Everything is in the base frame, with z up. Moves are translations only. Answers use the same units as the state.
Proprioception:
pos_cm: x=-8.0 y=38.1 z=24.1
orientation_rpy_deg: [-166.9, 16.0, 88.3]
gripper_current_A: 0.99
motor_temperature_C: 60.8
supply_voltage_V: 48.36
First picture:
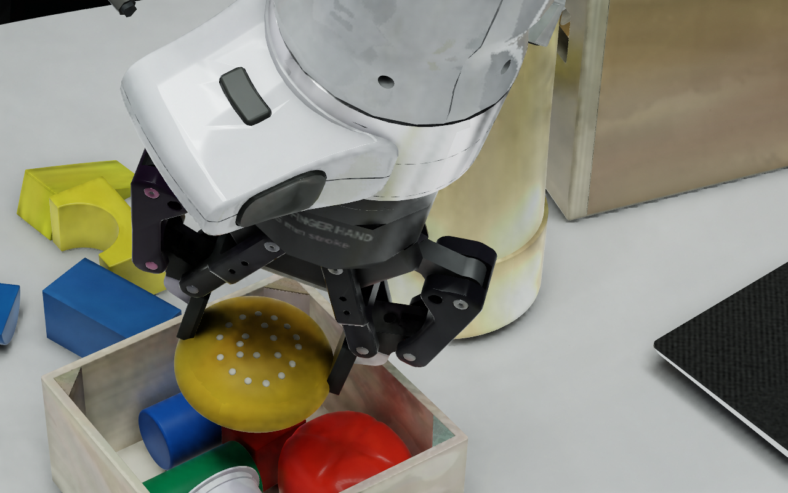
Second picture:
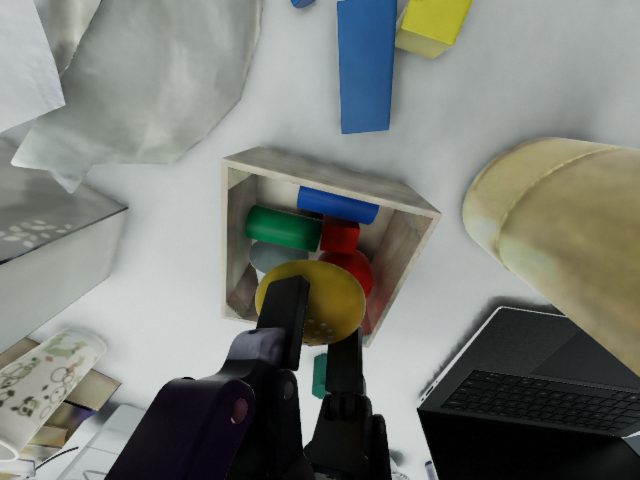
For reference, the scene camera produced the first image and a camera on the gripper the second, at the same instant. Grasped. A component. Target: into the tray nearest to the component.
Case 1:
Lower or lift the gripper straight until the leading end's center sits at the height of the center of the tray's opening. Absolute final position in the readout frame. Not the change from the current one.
x=-8.0 y=38.1 z=22.1
